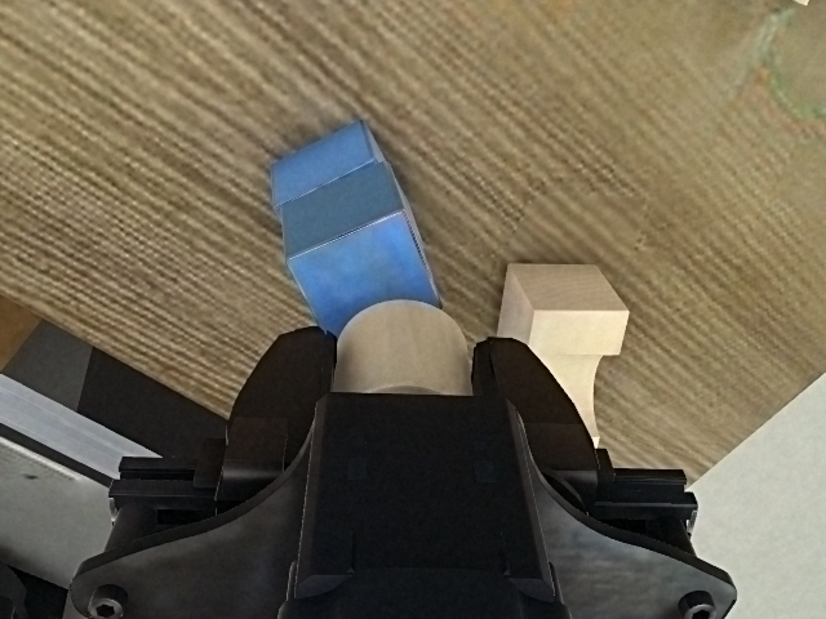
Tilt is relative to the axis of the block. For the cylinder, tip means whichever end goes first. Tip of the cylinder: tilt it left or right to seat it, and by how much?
Left by 8°
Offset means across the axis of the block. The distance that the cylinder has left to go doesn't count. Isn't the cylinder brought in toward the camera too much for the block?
No
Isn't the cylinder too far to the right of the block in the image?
Yes
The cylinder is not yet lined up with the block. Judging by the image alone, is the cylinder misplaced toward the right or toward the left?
Toward the right
